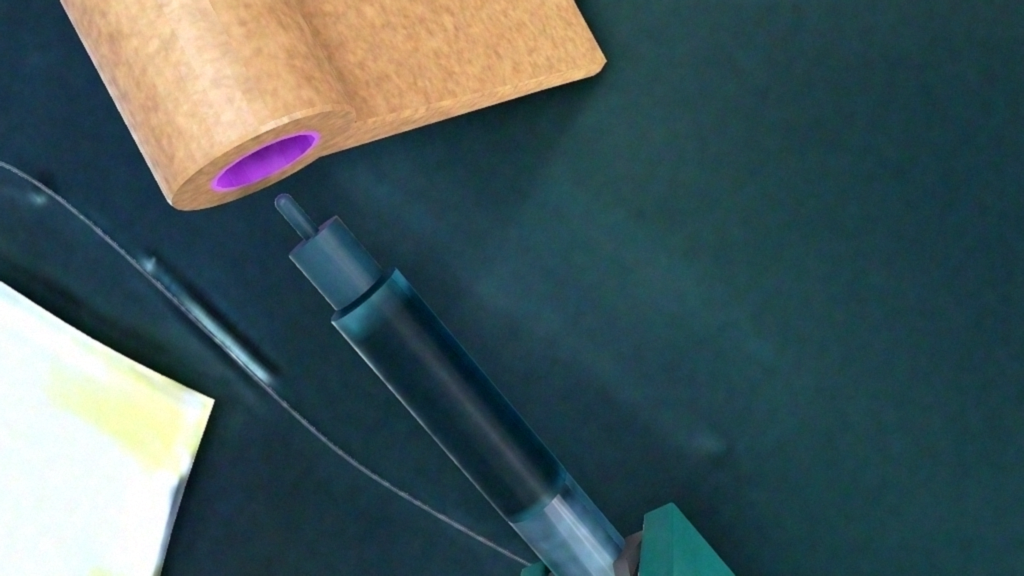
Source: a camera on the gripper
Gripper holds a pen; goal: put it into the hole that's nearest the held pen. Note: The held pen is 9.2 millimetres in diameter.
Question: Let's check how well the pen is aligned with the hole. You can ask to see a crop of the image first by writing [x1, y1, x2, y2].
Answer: [160, 50, 560, 450]
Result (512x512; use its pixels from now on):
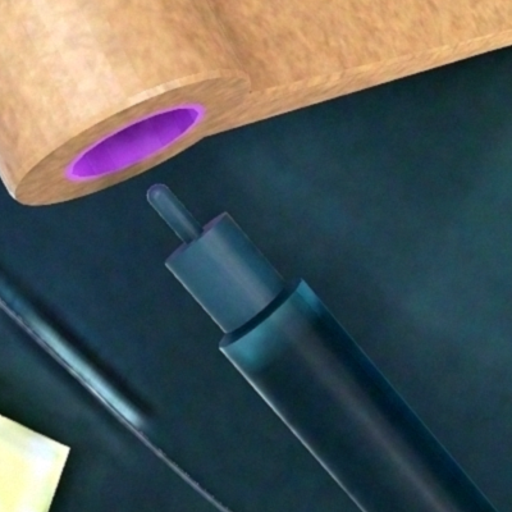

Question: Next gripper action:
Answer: Tilt the pen's back end 12.5° left and 14.5° to the near side, pivoting on its leading end. Move the pen 2 mm to the far side. Then push it straight in.

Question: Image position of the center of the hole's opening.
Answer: (136, 143)

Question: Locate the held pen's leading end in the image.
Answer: (151, 186)

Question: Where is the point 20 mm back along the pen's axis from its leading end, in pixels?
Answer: (304, 364)

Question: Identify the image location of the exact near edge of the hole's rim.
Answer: (127, 126)

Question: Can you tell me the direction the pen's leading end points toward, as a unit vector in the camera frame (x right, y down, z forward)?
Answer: [-0.61, -0.75, -0.26]

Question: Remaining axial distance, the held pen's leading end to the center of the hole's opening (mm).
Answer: 4 mm

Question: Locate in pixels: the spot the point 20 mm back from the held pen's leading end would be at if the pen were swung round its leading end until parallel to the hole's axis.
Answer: (265, 398)

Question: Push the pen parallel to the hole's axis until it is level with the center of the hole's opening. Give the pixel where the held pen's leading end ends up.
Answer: (126, 141)

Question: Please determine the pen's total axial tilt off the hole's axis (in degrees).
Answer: 19.0
